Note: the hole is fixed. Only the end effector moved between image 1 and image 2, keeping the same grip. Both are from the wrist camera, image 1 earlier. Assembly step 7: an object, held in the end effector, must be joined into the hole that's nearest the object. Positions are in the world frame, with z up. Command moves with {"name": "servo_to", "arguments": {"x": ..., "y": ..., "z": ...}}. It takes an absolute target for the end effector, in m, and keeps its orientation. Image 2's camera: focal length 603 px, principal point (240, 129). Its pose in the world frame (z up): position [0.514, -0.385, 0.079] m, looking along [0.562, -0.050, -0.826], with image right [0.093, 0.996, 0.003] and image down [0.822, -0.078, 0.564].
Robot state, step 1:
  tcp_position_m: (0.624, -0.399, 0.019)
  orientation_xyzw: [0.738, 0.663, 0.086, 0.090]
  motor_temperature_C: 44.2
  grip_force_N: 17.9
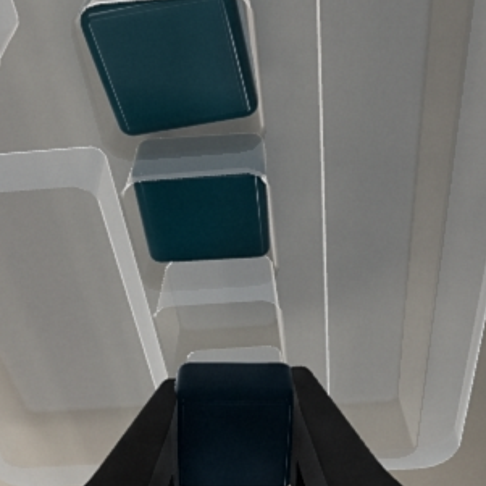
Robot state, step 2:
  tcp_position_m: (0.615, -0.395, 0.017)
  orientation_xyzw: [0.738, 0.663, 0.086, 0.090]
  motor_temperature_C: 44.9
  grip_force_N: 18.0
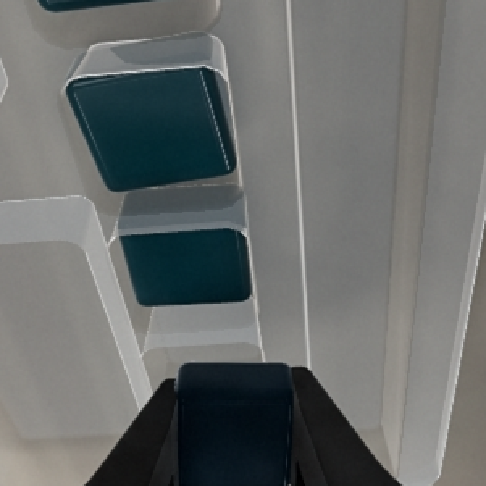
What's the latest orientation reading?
[0.738, 0.663, 0.086, 0.090]
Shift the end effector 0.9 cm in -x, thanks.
{"name": "servo_to", "arguments": {"x": 0.606, "y": -0.395, "z": 0.017}}
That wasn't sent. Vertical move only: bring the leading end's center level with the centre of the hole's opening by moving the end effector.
{"name": "servo_to", "arguments": {"x": 0.615, "y": -0.395, "z": 0.013}}
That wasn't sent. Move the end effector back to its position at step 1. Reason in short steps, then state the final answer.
Now at (0.615, -0.395, 0.017)
Move by (0.009, -0.004, 0.002)
x: 0.615 + 0.009 = 0.624
y: -0.395 - 0.004 = -0.399
z: 0.017 + 0.002 = 0.019
Answer: {"name": "servo_to", "arguments": {"x": 0.624, "y": -0.399, "z": 0.019}}
